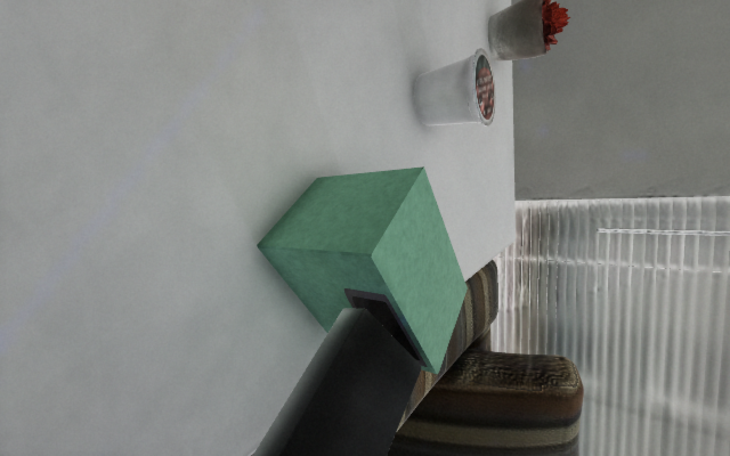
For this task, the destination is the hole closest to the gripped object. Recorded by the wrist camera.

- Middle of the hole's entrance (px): [385, 329]
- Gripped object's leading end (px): [382, 336]
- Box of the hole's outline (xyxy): [347, 295, 420, 361]
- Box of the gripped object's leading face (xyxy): [344, 306, 422, 365]
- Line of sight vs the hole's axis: 67°
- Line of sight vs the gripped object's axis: 70°
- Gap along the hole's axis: 3 mm
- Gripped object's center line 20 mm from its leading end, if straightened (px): [359, 384]
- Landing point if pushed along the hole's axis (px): [385, 329]
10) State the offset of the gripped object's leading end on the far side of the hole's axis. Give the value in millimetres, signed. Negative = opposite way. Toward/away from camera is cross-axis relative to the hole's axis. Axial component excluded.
0
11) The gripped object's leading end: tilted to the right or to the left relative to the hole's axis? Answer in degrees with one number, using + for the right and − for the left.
1
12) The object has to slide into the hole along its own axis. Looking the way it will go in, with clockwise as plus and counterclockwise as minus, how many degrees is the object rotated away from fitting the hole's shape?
-16°
